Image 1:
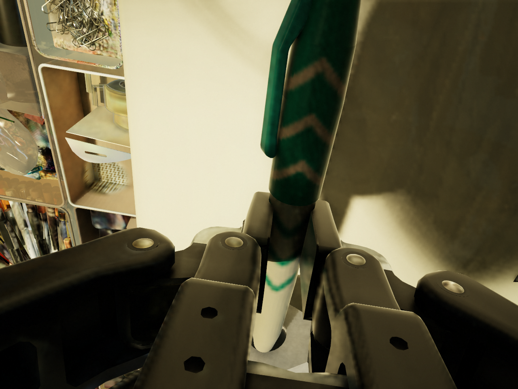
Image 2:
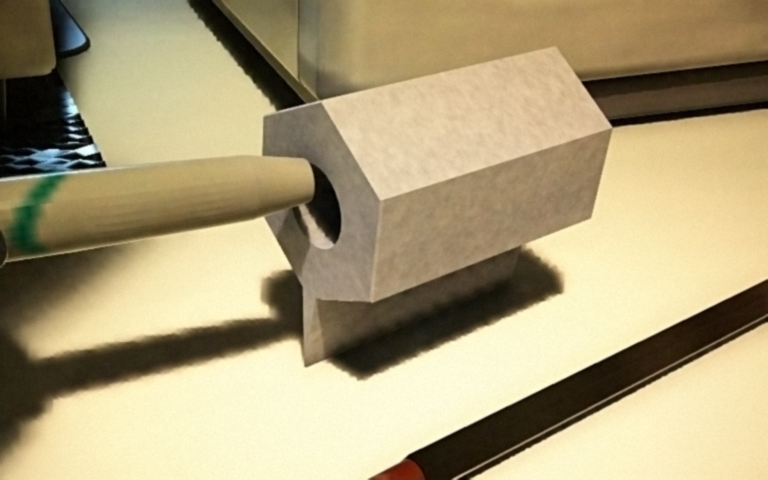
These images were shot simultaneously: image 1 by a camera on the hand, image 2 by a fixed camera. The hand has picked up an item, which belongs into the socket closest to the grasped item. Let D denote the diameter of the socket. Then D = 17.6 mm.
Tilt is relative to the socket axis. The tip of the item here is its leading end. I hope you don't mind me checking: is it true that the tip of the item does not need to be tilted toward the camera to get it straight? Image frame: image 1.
No
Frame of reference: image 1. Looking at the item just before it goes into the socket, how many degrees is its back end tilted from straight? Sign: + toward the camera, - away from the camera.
+5°
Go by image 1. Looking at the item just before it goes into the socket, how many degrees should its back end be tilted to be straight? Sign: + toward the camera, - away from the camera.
-5°
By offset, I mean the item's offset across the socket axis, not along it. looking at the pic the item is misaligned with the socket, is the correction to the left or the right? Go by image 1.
to the right
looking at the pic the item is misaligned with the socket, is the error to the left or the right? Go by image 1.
to the left
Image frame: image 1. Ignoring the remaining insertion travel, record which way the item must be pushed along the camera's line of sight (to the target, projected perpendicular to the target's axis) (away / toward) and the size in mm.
Away, 6 mm
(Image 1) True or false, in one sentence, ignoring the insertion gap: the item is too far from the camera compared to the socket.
False, it is not too far from the camera.
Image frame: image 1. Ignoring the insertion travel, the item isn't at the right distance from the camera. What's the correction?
Move it farther from the camera.
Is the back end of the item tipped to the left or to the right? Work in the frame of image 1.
right
